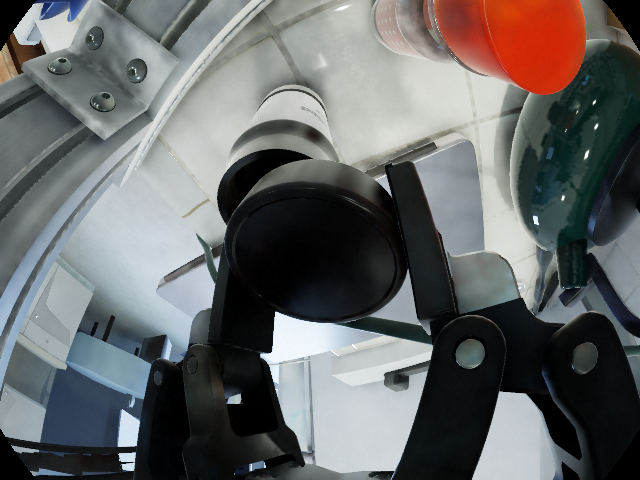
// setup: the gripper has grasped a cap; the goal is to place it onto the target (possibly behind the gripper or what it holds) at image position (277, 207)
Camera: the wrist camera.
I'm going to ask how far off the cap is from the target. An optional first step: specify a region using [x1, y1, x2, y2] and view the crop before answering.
[140, 50, 460, 370]
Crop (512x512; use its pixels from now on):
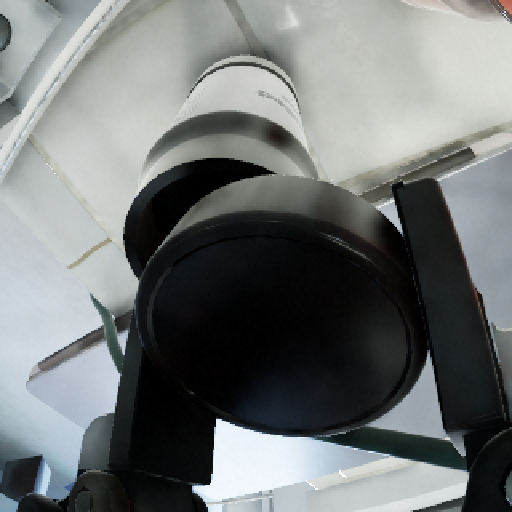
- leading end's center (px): (288, 298)
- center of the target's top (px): (220, 251)
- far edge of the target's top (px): (222, 322)
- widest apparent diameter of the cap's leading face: 257 px
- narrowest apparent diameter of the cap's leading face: 207 px
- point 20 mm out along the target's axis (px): (210, 325)
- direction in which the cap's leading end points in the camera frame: [0.15, -0.62, 0.77]
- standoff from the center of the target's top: 14 mm
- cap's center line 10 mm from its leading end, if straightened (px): (290, 342)
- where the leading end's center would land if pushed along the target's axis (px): (285, 250)
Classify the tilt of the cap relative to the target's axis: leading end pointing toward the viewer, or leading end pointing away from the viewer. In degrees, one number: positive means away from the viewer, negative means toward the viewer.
4
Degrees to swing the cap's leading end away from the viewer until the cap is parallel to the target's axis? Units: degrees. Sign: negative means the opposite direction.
-4
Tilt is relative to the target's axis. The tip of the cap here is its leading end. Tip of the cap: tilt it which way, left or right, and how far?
11° to the left
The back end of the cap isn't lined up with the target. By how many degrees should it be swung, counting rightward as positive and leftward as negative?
+11°
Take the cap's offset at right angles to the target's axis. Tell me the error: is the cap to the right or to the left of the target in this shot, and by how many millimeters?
To the right, 13 millimeters
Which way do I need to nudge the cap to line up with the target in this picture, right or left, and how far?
Left, 13 mm
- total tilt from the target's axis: 12°
